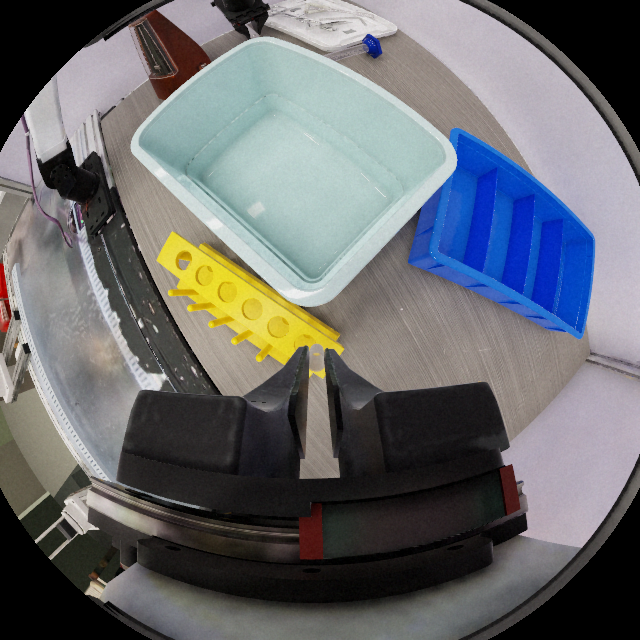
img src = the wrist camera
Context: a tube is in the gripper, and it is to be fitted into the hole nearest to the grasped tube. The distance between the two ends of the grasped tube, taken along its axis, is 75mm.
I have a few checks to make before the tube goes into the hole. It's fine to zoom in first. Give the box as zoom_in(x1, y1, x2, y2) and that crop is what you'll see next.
zoom_in(270, 280, 370, 380)
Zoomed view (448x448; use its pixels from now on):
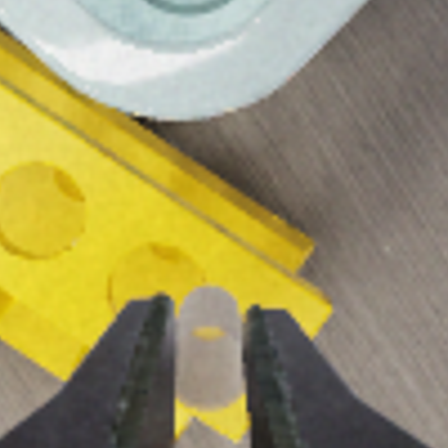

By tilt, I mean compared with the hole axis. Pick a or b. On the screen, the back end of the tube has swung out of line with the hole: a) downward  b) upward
b
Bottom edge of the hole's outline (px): [157, 340]
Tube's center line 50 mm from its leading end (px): [208, 343]
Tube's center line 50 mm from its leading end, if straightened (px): [205, 385]
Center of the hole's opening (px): [156, 292]
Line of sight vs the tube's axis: 6°

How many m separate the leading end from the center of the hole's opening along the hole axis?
Hard to tell when looking along the axis: about 0.0150 to 0.0410 m. A look from the side would help.
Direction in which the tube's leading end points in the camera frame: [-0.01, 0.02, 1.00]
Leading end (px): [209, 311]
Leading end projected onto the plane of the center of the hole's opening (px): [211, 285]
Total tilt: 8°
